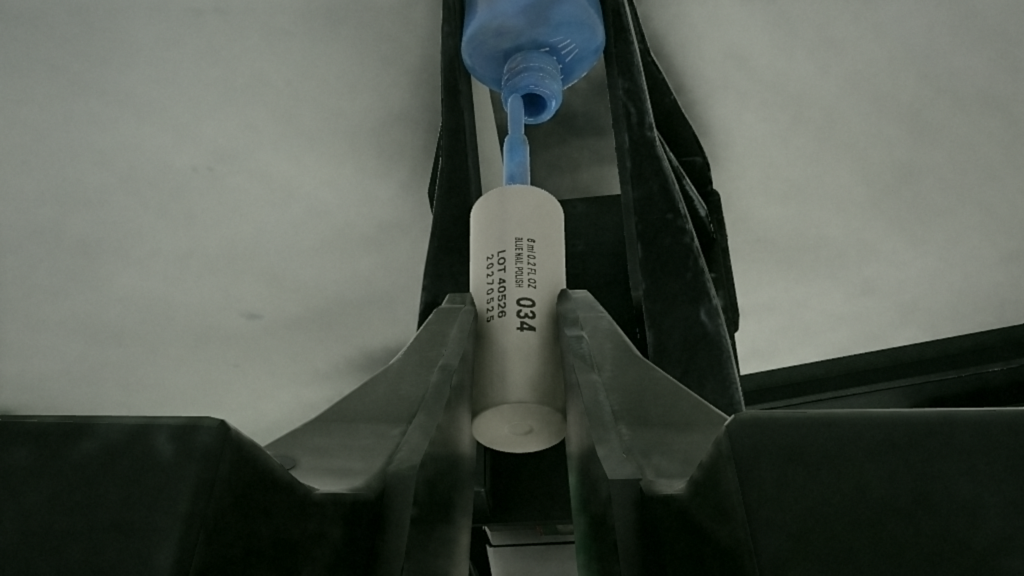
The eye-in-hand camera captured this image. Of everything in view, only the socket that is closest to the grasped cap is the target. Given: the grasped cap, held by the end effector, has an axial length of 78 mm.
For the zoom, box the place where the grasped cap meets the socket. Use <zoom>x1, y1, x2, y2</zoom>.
<zoom>410, 10, 600, 200</zoom>
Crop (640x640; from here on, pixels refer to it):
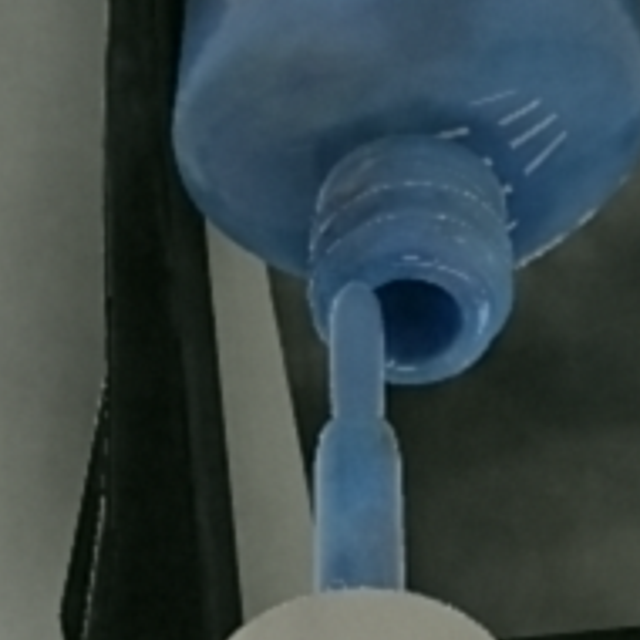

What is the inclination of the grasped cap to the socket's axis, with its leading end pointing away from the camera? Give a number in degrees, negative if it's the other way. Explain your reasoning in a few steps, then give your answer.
Leading end at [356, 290]
20 mm back along its center line: [358, 516]
If it were straight, that would be at [351, 524]
The difference has a component of 8.1 px towards the camera
At about 12.78 px/mm, that's 8.1 / 12.78 = 0.6 mm
Its tail end leans asin(0.6 / 20) = 2° that way, so its leading end points away from the camera
Answer: +2

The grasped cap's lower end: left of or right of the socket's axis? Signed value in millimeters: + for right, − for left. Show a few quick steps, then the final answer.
Leading end at [356, 290], socket at [409, 320]
Gap along the axis ≈ 1.1 mm
Pushed straight in, it lands at [356, 278]
Its miss has a component of 53.8 px left
Scale that way ≈ 16.36 px/mm
Offset = 53.8 / 16.36 = 3.3 mm
Answer: -3.3

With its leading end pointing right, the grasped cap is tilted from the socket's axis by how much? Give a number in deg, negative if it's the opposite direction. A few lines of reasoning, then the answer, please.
Leading end at [356, 290]
20 mm back along its center line: [358, 516]
If it were straight, that would be at [351, 524]
The difference has a component of 6.8 px right
At about 17.76 px/mm, that's 6.8 / 17.76 = 0.4 mm
Its tail end leans asin(0.4 / 20) = 1° that way, so its leading end points left
Answer: -1

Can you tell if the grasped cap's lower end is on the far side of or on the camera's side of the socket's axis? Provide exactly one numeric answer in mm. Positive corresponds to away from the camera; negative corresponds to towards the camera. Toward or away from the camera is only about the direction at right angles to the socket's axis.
-3.3

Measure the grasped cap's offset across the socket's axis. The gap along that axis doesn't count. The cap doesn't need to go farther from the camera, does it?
Yes, it does.

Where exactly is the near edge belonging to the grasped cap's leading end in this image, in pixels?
[356, 271]

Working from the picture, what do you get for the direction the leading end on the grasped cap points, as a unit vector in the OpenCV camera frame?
[0.00, -0.77, 0.63]

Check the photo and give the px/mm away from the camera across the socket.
12.6
